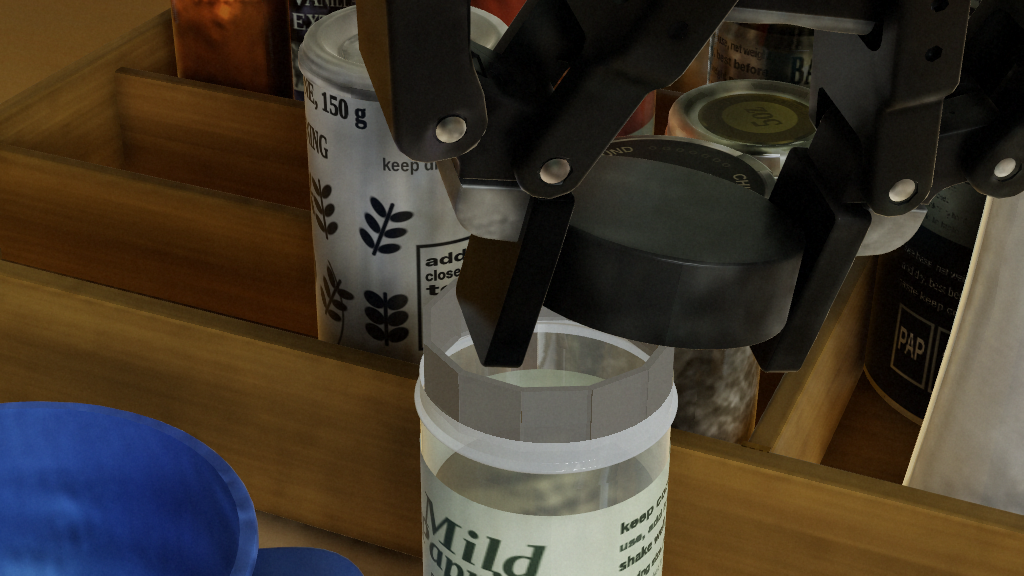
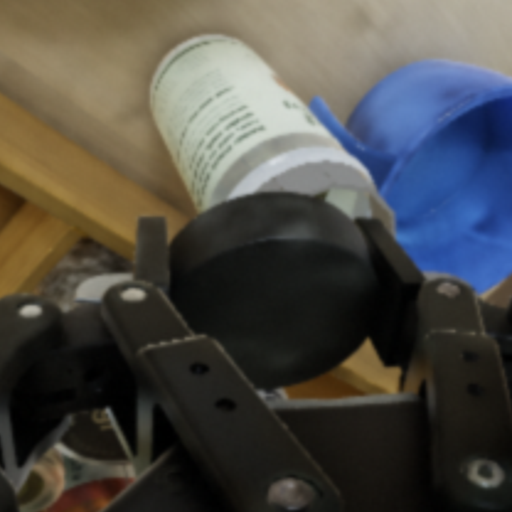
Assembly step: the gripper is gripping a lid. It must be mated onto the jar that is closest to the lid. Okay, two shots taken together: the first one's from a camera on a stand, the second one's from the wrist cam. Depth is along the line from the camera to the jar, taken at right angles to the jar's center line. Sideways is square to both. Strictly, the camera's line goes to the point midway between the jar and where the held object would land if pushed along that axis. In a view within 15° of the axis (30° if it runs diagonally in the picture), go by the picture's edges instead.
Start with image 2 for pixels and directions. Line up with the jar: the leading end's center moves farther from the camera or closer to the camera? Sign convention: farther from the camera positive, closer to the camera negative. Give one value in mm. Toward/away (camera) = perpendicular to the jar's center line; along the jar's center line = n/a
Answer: 10.6
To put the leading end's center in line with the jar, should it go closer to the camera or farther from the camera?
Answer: Farther
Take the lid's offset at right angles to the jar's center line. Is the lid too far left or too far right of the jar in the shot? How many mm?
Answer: Left, 14.3 mm
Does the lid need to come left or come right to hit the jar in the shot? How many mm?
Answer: Right, 14.3 mm
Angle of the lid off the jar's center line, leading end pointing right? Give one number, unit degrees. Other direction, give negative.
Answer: 12
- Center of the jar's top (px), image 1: (547, 322)
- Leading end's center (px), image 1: (645, 285)
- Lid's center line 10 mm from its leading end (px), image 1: (657, 233)
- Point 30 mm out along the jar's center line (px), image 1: (550, 169)
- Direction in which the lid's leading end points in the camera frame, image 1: [-0.17, 0.91, 0.38]
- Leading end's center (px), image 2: (263, 276)
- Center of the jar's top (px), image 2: (320, 258)
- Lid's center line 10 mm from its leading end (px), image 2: (269, 306)
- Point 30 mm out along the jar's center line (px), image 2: (372, 338)
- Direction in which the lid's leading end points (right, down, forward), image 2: [-0.01, -0.58, 0.82]
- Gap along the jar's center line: 5.4 mm
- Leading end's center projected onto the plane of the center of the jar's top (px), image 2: (256, 263)
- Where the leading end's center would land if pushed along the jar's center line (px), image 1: (643, 311)
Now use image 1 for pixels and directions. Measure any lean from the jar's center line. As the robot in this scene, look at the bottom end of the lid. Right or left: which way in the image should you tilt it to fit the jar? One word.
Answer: right
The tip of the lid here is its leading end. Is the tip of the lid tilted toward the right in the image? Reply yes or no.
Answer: no
